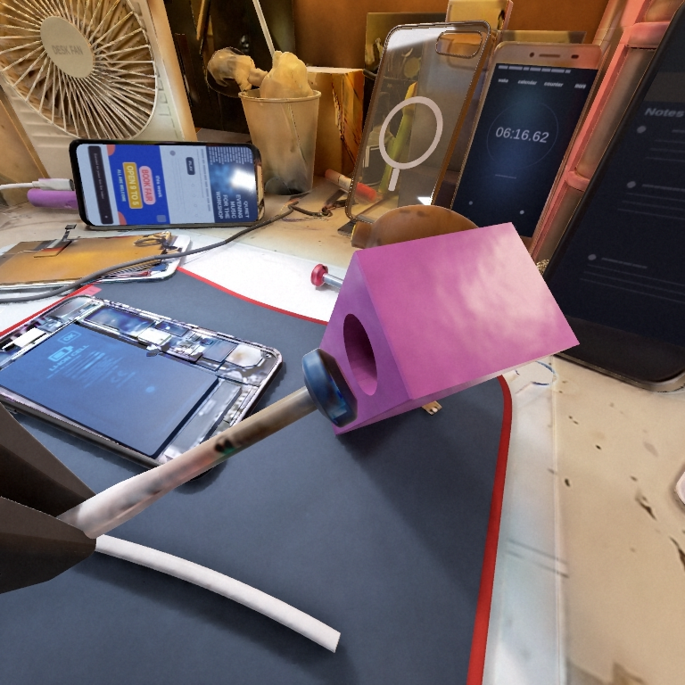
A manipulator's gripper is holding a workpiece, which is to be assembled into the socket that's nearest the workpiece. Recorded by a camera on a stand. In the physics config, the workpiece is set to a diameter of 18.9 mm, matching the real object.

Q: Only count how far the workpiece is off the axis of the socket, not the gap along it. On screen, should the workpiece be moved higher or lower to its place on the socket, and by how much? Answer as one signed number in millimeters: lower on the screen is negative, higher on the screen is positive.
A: +4.9 mm
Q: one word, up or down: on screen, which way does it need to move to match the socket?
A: up
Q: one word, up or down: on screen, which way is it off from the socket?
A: down
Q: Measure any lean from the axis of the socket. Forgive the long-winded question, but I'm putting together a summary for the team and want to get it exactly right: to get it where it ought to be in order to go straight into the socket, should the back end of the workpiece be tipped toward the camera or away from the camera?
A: Toward
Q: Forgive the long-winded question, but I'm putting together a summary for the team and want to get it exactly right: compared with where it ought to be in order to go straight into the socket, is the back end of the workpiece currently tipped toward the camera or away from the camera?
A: Away
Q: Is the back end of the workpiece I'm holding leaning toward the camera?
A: No.
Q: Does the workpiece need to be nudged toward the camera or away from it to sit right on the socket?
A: Away from it
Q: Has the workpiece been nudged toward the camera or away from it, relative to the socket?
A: Toward it
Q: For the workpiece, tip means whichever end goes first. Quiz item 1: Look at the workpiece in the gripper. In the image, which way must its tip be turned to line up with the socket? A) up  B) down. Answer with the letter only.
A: B
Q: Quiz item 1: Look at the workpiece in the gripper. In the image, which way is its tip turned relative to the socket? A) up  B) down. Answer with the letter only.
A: A
